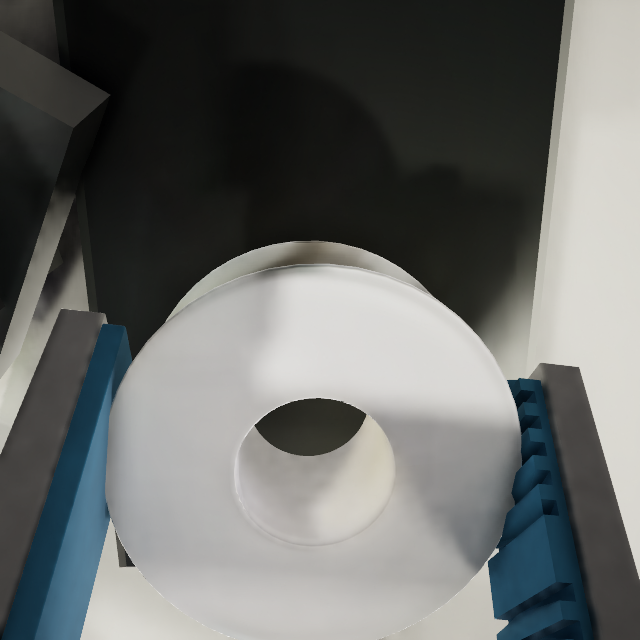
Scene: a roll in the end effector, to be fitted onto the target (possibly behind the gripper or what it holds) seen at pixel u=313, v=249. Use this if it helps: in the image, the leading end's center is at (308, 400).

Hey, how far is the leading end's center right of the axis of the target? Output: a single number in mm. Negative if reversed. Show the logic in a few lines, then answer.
Leading end at (308, 400), target at (313, 249)
Gap along the axis ≈ 28.5 mm
Pushed straight on, it lands at (308, 338)
Its miss has a component of 5.9 px left
Scale that way ≈ 4.59 px/mm
Offset = 5.9 / 4.59 = 1.3 mm
Answer: -1.3
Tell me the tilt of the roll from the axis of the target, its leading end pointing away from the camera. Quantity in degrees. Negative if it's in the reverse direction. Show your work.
Leading end at (308, 400)
20 mm back along its center line: (313, 448)
If it were straight, that would be at (309, 464)
The difference has a component of 14.9 px closer to the camera
At about 5.66 px/mm, that's 14.9 / 5.66 = 2.6 mm
Its rear end leans asin(2.6 / 20) = 7° that way, so its leading end points farther from the camera
Answer: 7
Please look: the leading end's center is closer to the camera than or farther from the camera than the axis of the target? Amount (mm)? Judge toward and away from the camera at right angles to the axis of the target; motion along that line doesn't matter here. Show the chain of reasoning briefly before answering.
Leading end at (308, 400), target at (313, 249)
Gap along the axis ≈ 28.5 mm
Pushed straight on, it lands at (308, 338)
Its miss has a component of 89.4 px farther from the camera
Scale that way ≈ 4.34 px/mm
Offset = 89.4 / 4.34 = 20.6 mm
Answer: Farther, 20.6 mm
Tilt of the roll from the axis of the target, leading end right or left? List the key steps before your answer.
Leading end at (308, 400)
20 mm back along its center line: (313, 448)
If it were straight, that would be at (309, 464)
The difference has a component of 4.5 px right
At about 6.65 px/mm, that's 4.5 / 6.65 = 0.7 mm
Its rear end leans asin(0.7 / 20) = 2° that way, so its leading end points left
Answer: Left
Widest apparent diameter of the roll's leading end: 319 px
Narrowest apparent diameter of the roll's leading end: 299 px
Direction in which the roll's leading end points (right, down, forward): [-0.05, -0.24, 0.97]
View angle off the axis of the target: 15°
